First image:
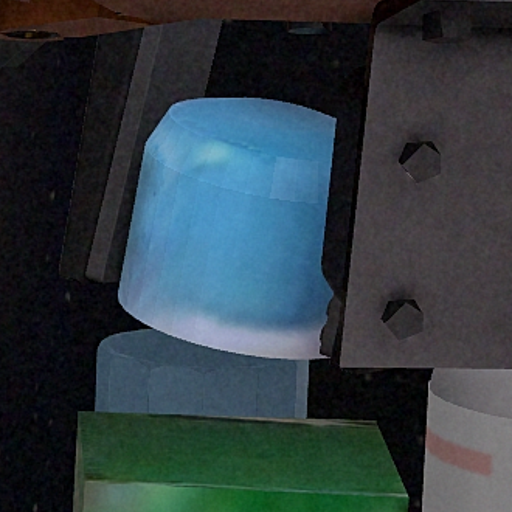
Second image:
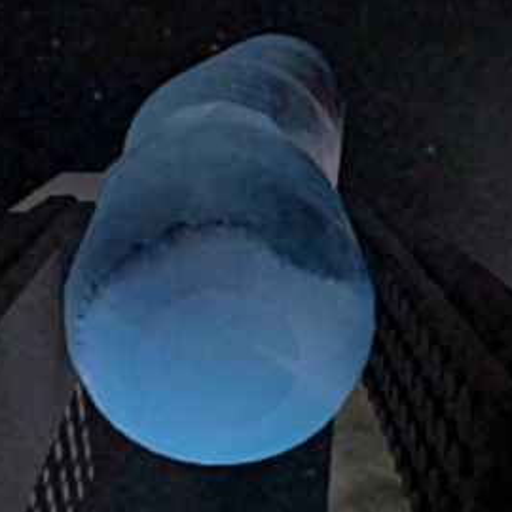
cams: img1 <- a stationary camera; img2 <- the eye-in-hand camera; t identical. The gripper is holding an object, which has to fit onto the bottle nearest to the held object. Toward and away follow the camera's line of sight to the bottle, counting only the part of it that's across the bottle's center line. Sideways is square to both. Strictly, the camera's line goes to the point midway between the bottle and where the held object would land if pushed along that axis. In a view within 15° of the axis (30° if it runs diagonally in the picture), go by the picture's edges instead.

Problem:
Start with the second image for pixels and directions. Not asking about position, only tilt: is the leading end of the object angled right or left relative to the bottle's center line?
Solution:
left
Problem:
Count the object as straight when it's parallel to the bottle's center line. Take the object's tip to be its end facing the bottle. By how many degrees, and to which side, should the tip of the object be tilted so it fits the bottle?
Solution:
10° to the right
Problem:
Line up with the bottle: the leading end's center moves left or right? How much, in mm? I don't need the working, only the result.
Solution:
left, 5.6 mm
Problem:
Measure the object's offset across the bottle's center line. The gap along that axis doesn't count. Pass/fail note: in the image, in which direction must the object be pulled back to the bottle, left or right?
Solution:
Left
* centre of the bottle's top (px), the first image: (203, 347)
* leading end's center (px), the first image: (240, 315)
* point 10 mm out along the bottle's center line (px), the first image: (206, 284)
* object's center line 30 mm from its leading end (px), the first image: (275, 130)
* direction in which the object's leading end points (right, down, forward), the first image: [-0.16, 0.94, 0.29]
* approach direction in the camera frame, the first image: [-0.03, 0.98, 0.18]
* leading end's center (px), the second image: (220, 248)
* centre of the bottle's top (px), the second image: (187, 232)
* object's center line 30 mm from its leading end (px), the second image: (218, 352)
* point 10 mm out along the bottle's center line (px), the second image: (172, 254)
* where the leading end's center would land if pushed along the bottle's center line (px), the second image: (227, 235)
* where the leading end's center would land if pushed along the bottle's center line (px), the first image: (239, 352)
